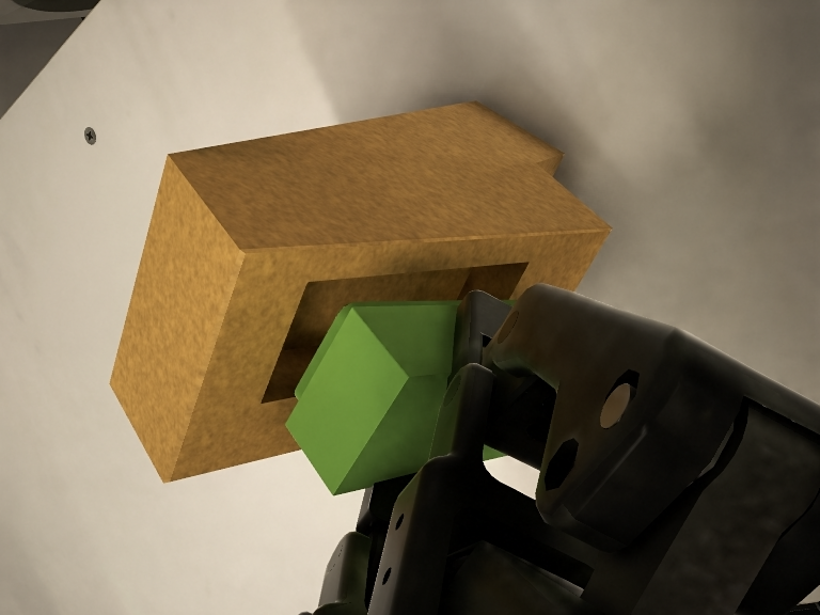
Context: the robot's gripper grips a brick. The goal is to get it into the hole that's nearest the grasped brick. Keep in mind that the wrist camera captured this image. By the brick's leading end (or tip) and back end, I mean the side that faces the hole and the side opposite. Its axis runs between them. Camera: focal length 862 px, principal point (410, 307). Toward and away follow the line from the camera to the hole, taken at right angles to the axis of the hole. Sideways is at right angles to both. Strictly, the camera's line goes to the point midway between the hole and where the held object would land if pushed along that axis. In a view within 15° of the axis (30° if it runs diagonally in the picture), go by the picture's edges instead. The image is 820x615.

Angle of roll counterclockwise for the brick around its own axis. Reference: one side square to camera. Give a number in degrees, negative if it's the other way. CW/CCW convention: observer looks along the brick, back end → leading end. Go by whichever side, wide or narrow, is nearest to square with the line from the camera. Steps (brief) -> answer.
Across its leading end, its midline runs from (387, 386) to (442, 299)
Square to the camera, that would run from (369, 382) to (459, 306)
So it's rolled about 34° counterclockwise
Answer: 34

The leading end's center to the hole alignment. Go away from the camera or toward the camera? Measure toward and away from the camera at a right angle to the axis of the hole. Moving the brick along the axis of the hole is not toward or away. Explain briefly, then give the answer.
Leading end at (414, 344), hole at (403, 328)
Gap along the axis ≈ 3.6 mm
Pushed straight in, it lands at (405, 333)
Its miss has a component of 5.4 px away from the camera
Scale that way ≈ 2.31 px/mm
Offset = 5.4 / 2.31 = 2.3 mm
Answer: toward

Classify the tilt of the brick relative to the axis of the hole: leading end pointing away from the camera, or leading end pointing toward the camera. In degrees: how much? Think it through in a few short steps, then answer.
If it were straight, the brick would be seen about 59° from end-on
It's seen about 61° from end-on
Its back end leans 61 - 59 = 2° away from the camera, so its leading end points toward the camera
Answer: toward, 2 deg

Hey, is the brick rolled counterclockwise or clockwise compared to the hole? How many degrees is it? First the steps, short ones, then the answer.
Across its leading end, its midline runs from (387, 386) to (442, 299)
Matched to the hole, that would run from (392, 385) to (437, 299)
So it's rolled about 7° clockwise
Answer: clockwise, 7 deg

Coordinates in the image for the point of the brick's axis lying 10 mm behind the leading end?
(440, 374)

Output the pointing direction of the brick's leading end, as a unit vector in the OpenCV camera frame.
[-0.56, -0.65, 0.51]
